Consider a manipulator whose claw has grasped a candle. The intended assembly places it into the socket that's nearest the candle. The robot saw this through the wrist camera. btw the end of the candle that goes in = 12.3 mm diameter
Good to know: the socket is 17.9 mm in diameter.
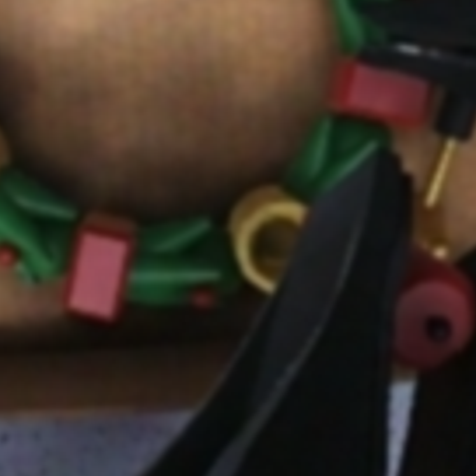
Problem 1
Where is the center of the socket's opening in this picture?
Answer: (284, 247)

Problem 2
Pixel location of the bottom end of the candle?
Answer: (326, 226)

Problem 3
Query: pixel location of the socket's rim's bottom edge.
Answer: (284, 284)

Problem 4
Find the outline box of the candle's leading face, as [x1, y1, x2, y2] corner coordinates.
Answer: [299, 199, 353, 253]

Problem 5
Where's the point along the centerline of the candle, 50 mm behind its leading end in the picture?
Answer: (390, 285)

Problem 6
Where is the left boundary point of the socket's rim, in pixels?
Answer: (247, 248)

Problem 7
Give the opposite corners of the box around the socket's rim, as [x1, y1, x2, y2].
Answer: [247, 211, 321, 283]

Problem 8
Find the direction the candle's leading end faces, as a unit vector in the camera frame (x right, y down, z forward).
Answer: [-0.14, 0.04, 0.99]

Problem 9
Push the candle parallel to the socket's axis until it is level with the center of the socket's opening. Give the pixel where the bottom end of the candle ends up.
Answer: (308, 208)

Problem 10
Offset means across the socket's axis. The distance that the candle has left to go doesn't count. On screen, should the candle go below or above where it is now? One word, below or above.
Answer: below

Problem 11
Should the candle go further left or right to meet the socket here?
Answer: left

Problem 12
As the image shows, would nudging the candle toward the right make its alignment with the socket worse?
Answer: Yes

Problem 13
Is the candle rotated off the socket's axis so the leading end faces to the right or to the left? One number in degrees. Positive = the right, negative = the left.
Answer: -1.0
